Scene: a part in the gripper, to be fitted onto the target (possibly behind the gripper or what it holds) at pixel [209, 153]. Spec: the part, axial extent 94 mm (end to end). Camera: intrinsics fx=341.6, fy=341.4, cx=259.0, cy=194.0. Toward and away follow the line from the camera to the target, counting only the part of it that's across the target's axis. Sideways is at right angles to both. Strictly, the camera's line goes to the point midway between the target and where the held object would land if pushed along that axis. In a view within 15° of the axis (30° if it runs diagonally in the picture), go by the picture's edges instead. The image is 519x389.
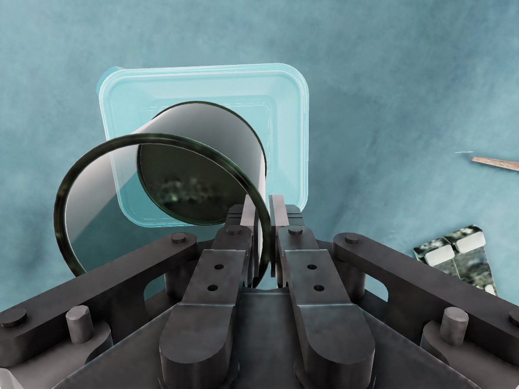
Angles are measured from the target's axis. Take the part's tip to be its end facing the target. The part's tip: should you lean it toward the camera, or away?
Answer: away
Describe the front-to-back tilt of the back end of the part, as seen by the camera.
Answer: Leaning away from the camera
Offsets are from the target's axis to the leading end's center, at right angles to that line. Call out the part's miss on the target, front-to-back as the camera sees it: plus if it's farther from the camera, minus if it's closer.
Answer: +4.5 mm
